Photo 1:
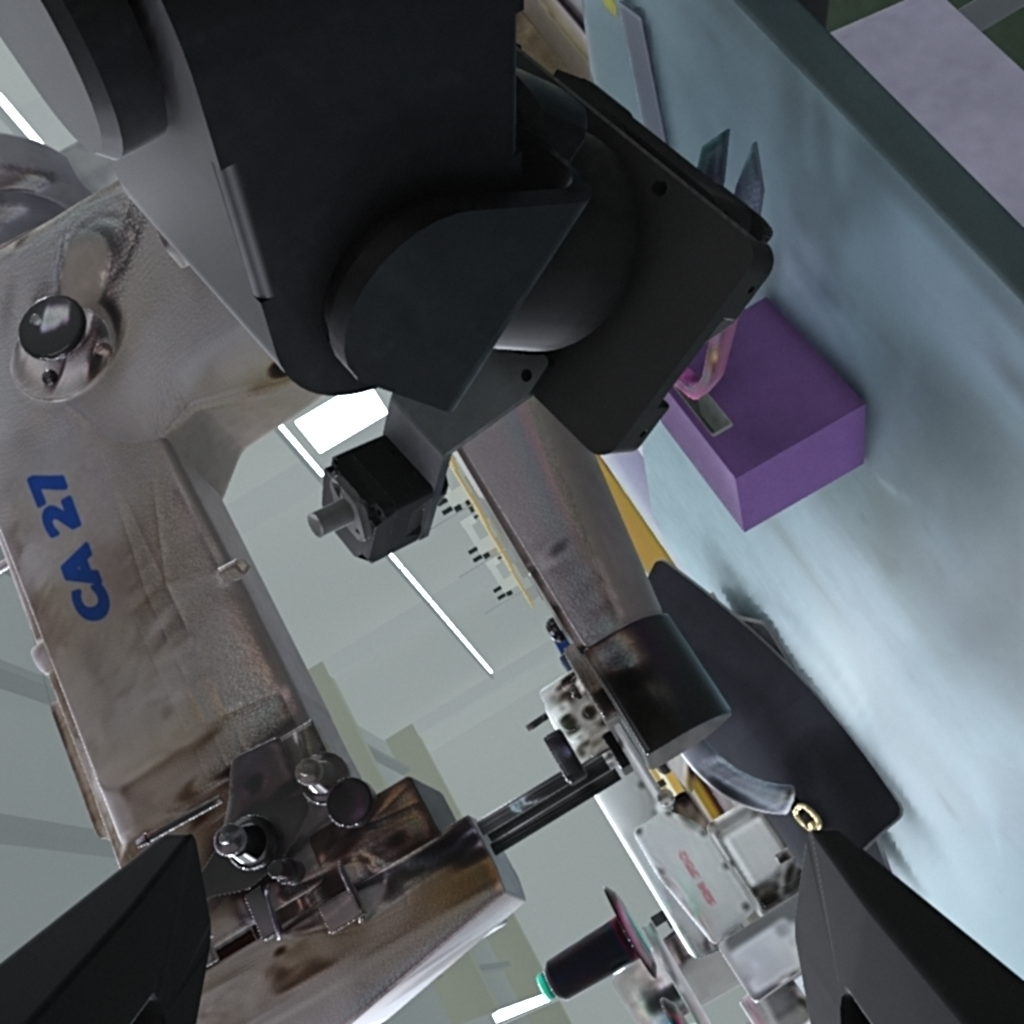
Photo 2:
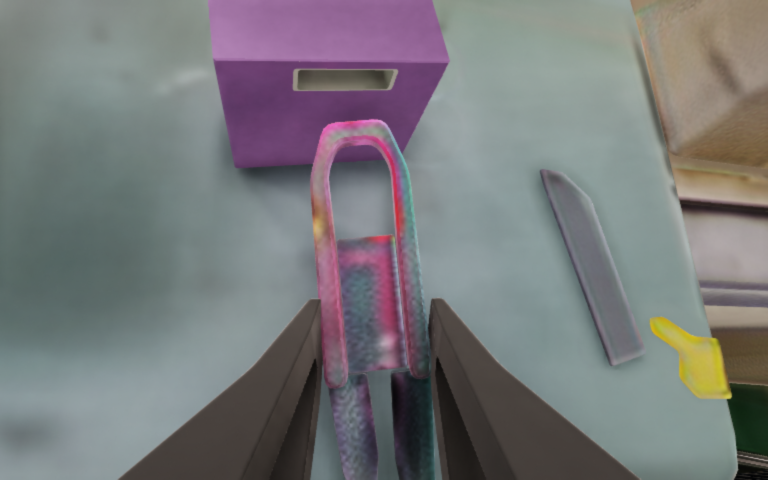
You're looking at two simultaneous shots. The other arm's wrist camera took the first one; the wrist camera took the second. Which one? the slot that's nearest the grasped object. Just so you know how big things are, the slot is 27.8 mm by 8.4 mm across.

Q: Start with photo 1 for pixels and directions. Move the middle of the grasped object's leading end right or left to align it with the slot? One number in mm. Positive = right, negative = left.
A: 4.4
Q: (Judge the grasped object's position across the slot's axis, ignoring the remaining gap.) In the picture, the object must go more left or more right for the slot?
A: More right
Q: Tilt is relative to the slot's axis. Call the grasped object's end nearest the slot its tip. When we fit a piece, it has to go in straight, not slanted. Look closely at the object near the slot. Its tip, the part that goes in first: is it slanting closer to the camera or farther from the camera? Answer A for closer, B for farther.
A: A
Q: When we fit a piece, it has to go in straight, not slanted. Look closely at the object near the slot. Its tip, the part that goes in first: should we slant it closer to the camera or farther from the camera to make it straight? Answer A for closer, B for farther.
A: B
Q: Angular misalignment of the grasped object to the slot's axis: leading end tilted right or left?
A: Left
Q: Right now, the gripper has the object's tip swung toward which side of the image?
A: Left
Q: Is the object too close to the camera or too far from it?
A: Too close
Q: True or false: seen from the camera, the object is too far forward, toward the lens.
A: True
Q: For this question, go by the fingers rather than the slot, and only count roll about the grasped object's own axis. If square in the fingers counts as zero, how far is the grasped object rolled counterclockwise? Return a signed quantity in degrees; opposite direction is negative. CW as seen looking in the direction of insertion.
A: -1
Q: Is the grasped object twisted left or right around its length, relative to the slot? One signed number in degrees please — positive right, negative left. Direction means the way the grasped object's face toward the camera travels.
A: 13
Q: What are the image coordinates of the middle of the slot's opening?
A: [702, 404]
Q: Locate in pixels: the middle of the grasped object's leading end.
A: [686, 385]
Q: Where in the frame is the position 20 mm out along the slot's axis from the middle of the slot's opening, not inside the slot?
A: [696, 373]
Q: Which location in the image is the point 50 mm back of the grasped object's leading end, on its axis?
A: [707, 281]
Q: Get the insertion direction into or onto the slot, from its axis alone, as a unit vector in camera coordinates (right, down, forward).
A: [0.26, 0.49, 0.83]
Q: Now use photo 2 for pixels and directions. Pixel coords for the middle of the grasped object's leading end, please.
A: [354, 124]
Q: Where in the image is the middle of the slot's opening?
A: [345, 80]
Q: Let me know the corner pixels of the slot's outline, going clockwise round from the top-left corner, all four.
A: [298, 69], [394, 70], [387, 89], [297, 90]
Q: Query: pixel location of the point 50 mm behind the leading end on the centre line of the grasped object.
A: [372, 311]
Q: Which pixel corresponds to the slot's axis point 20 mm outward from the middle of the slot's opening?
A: [357, 139]
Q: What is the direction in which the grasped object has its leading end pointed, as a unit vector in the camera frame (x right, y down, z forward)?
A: [-0.10, -0.99, 0.03]
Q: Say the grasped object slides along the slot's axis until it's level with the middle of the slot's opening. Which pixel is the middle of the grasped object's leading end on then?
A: [343, 66]
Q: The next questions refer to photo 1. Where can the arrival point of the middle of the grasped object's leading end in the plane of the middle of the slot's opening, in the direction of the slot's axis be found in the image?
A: [692, 414]
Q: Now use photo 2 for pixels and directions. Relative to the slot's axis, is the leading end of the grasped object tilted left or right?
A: Right
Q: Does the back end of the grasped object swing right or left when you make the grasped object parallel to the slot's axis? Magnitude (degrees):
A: Right, 6 degrees
